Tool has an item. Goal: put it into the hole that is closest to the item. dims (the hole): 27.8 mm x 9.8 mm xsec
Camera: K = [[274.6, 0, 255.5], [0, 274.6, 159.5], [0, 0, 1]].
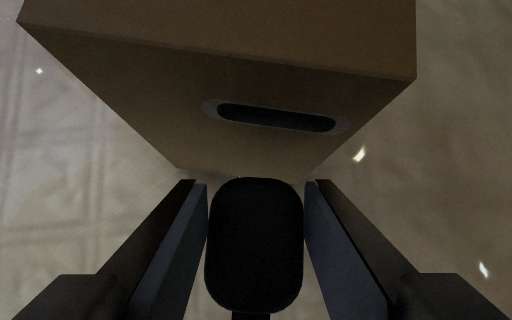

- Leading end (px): [258, 178]
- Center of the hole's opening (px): [275, 118]
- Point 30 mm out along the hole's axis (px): [259, 251]
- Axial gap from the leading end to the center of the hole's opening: 10.7 mm
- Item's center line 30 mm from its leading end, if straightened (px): [244, 286]
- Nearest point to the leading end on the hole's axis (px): [270, 162]
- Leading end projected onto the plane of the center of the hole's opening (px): [263, 143]

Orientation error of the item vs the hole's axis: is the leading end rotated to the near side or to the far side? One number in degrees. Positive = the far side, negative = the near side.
-1

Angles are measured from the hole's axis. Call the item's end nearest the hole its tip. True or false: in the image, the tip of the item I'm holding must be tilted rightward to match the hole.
True

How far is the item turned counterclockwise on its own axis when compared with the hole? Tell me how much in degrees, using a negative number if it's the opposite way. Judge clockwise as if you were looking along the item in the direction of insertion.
3

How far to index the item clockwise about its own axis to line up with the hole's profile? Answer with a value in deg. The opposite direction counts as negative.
3

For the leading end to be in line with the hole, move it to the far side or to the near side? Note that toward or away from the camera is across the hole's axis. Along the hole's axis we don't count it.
Near side

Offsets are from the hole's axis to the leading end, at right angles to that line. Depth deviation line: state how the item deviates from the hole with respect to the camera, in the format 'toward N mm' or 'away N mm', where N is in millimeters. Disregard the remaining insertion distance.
away 20.0 mm
